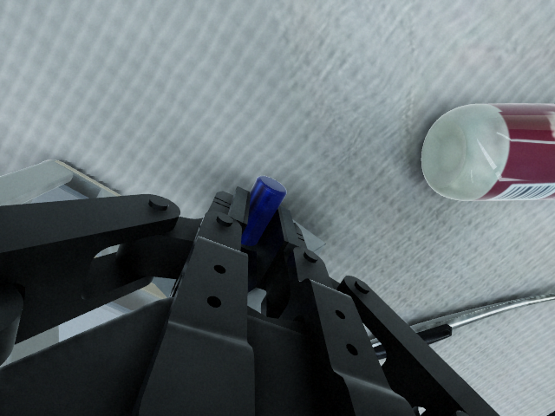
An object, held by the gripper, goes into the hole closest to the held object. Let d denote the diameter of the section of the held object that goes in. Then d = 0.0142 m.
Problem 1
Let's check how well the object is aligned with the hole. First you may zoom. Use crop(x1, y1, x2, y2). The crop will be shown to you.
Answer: crop(210, 160, 320, 270)
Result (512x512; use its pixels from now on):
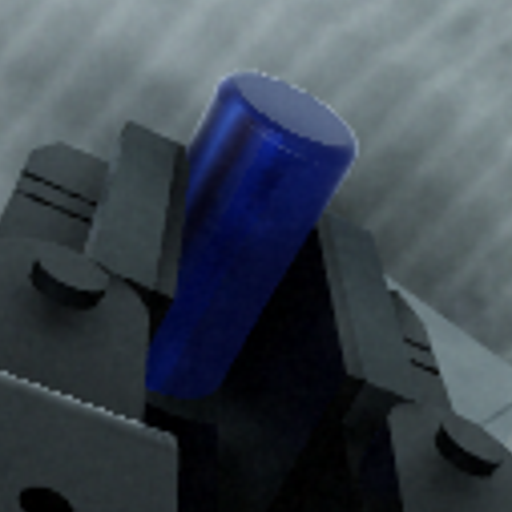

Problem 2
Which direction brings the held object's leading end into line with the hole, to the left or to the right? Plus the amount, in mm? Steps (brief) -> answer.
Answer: Leading end at (159, 353), hole at (170, 363)
Gap along the axis ≈ 0.8 mm
Pushed straight in, it lands at (156, 359)
Its miss has a component of 14.6 px to the left
Scale that way ≈ 9.69 px/mm
Offset = 14.6 / 9.69 = 1.5 mm
Answer: 1.5 mm right

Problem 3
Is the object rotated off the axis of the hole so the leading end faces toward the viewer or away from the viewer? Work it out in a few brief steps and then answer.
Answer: If it were straight, the object would be seen about 63° from end-on
It's seen about 59° from end-on
Its tail end leans 63 - 59 = 4° toward the viewer, so its leading end points away from the viewer
Answer: Away

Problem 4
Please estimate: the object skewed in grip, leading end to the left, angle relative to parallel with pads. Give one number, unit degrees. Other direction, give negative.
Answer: 0

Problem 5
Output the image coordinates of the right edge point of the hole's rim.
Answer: (252, 406)

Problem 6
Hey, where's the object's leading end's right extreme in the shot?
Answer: (219, 385)
